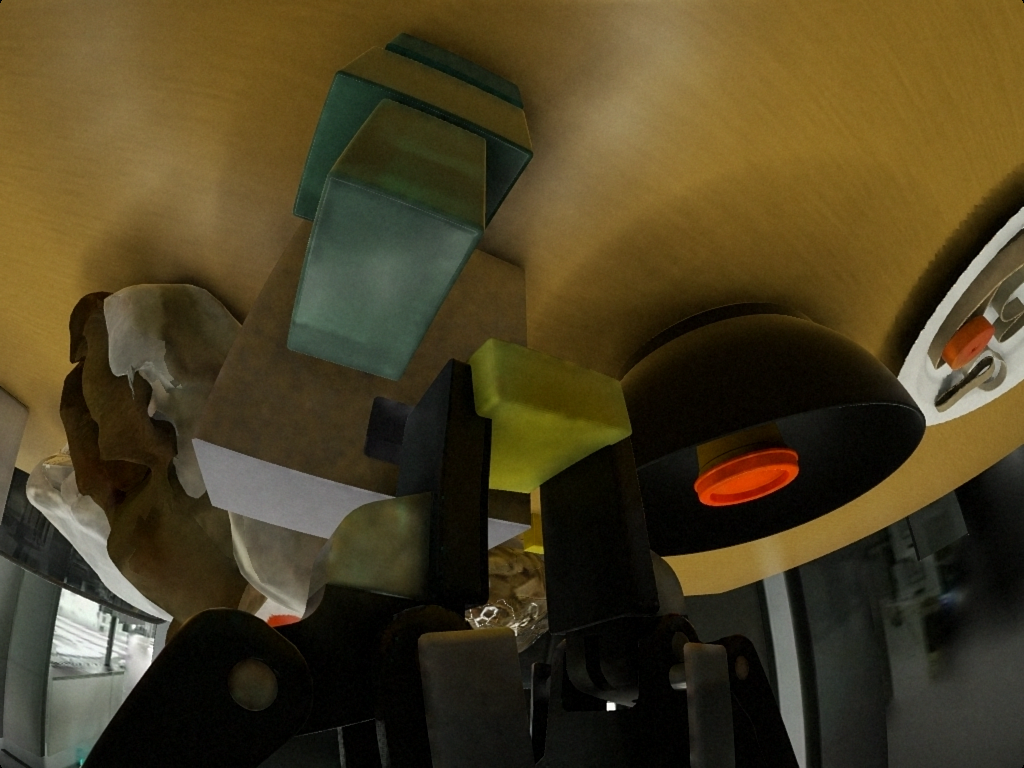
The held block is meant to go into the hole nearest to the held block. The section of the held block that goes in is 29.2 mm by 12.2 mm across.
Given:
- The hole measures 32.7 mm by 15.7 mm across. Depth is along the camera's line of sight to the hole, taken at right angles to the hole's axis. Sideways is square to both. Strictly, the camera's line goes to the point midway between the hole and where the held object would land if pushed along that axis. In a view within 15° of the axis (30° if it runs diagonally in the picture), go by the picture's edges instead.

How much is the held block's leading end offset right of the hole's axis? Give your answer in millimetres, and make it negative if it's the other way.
8.1
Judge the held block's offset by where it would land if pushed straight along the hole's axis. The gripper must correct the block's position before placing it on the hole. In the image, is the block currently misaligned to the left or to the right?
To the right
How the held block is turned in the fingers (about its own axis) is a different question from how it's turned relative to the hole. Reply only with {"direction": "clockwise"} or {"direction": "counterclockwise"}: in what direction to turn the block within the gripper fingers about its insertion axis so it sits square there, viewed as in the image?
{"direction": "clockwise"}
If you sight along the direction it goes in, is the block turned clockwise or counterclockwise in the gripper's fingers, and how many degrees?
Counterclockwise, 7 degrees
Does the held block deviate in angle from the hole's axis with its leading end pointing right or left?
left
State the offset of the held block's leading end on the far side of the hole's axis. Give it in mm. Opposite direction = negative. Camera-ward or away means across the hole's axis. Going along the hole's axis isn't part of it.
-1.1
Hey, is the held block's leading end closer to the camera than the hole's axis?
yes
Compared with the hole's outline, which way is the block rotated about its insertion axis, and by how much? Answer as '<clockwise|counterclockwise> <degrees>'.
counterclockwise 7
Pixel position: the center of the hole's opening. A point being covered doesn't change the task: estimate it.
[438, 443]
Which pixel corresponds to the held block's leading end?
[470, 462]
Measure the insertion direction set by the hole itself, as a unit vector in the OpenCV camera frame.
[-0.49, 0.53, 0.70]
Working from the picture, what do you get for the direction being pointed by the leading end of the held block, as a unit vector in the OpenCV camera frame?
[-0.54, 0.50, 0.67]
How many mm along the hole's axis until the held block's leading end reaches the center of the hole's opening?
4.8 mm
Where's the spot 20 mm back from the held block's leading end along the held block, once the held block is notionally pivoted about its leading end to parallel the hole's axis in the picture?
[517, 419]
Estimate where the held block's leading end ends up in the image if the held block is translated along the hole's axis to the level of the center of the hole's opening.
[461, 471]
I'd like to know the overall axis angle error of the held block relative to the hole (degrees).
4
